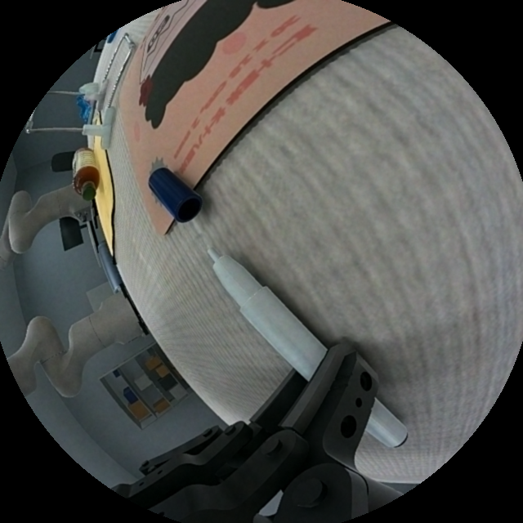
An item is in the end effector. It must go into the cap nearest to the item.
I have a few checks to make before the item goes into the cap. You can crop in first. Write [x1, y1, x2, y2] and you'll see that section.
[140, 170, 300, 330]
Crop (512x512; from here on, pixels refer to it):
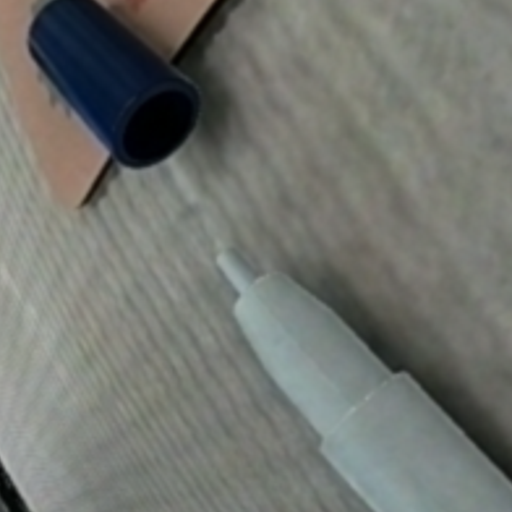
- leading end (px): (225, 255)
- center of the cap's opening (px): (158, 126)
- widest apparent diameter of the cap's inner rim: 85 px
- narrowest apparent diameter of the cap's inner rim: 52 px
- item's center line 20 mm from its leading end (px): (326, 370)
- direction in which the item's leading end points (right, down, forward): [-0.67, -0.71, 0.21]
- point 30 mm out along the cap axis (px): (302, 269)
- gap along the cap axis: 19.4 mm
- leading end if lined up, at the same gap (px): (245, 212)
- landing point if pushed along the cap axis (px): (144, 167)

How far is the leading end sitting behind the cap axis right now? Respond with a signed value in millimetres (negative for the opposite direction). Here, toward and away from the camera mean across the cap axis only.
+4.5

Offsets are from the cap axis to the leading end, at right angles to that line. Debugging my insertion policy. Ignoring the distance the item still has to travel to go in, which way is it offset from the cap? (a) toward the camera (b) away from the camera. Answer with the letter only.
b
